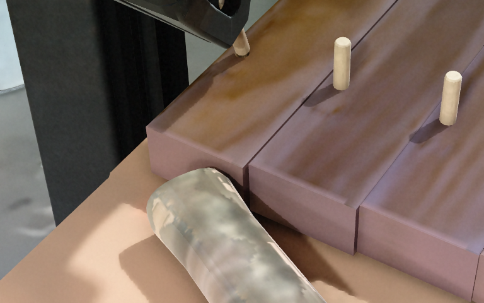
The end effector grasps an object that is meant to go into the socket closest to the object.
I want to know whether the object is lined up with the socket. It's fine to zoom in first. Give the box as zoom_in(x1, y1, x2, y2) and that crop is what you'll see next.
zoom_in(210, 0, 310, 100)
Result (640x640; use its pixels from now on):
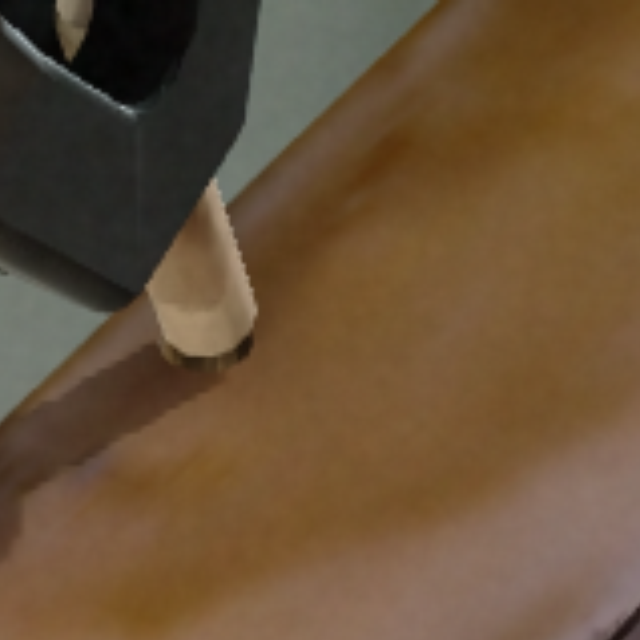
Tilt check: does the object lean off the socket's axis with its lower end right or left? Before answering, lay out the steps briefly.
Lower end at (211, 323)
10 mm back along its center line: (175, 218)
If it were straight, that would be at (205, 181)
The difference has a component of 31.5 px left
At about 17.78 px/mm, that's 31.5 / 17.78 = 1.8 mm
Its back end leans asin(1.8 / 10) = 10° that way, so its lower end points right
Answer: right
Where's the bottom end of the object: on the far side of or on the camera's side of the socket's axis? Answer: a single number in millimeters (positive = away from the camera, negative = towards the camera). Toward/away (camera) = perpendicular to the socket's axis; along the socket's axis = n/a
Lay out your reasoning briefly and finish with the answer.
Lower end at (211, 323), socket at (206, 342)
Gap along the axis ≈ 1.7 mm
Pushed straight in, it lands at (212, 346)
Its miss has a component of 4.0 px towards the camera
Scale that way ≈ 10.76 px/mm
Offset = 4.0 / 10.76 = 0.4 mm
Answer: -0.4
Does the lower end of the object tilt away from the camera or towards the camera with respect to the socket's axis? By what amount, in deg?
16° away
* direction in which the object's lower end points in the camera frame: [0.20, 0.50, 0.84]
